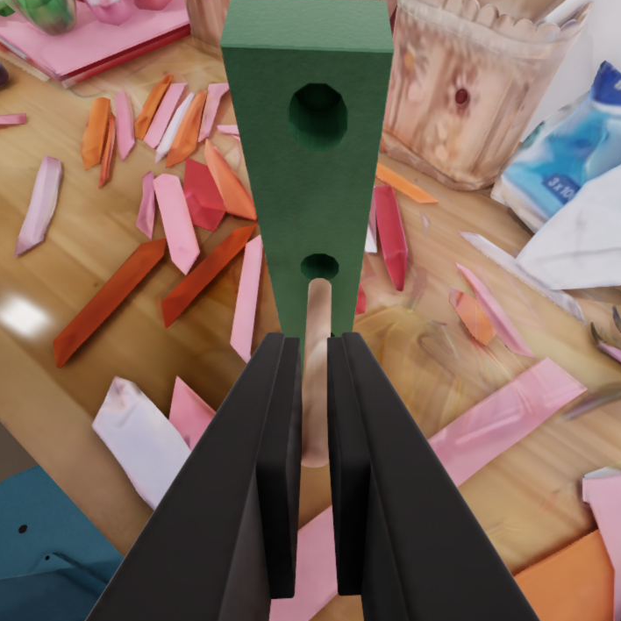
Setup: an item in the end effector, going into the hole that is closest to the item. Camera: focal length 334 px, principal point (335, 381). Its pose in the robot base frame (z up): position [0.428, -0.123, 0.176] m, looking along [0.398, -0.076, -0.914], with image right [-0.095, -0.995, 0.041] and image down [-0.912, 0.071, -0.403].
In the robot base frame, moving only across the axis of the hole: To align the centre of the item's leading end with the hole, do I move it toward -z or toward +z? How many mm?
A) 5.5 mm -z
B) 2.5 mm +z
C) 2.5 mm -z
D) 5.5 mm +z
A

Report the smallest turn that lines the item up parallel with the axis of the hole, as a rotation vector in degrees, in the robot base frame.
[-1, -8, 1]

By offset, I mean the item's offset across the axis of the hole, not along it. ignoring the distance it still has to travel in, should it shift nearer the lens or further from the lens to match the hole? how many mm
further from the lens, 5.5 mm

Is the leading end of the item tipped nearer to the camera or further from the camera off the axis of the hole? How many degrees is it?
Further, 8°
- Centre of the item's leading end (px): (320, 285)
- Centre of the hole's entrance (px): (319, 268)
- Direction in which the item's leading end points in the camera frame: [0.00, -0.85, 0.53]
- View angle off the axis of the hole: 47°
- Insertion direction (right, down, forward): [-0.01, -0.92, 0.40]
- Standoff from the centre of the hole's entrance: 11.7 mm
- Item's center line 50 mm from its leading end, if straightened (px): (319, 451)
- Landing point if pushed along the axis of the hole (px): (320, 255)
